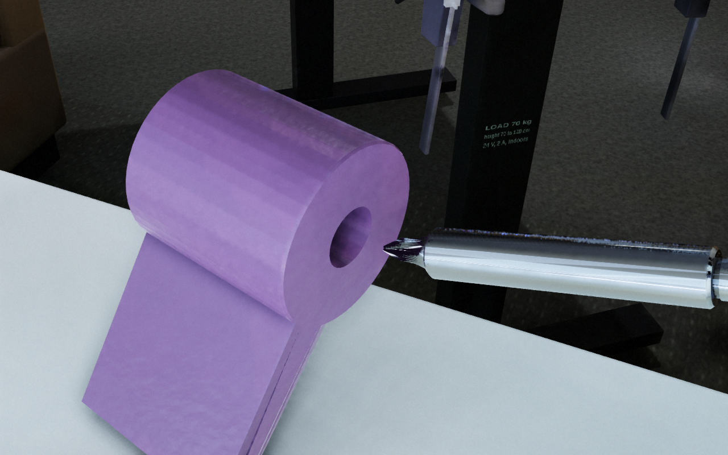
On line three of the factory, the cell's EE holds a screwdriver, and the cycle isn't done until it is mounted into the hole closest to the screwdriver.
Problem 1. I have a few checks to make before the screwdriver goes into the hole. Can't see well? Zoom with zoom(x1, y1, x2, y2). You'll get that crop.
zoom(220, 145, 530, 455)
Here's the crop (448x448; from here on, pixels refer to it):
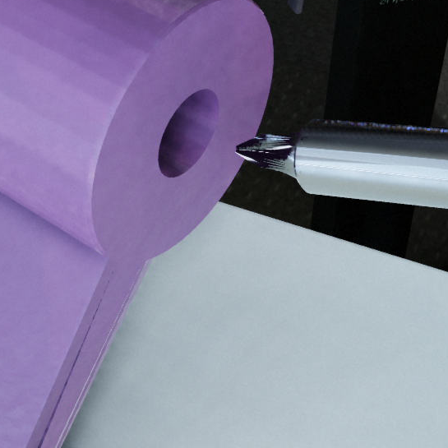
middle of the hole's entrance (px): [189, 133]
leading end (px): [237, 149]
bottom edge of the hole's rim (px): [166, 176]
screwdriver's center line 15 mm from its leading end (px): [338, 158]
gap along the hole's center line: 9.6 mm
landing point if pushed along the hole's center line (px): [180, 119]
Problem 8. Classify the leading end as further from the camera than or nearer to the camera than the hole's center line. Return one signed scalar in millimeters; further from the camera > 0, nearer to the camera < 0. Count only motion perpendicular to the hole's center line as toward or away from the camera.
-4.1
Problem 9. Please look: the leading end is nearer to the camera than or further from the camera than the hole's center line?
nearer
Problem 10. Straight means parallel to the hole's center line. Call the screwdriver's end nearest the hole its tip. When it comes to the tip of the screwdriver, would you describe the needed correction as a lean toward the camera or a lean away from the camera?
Toward
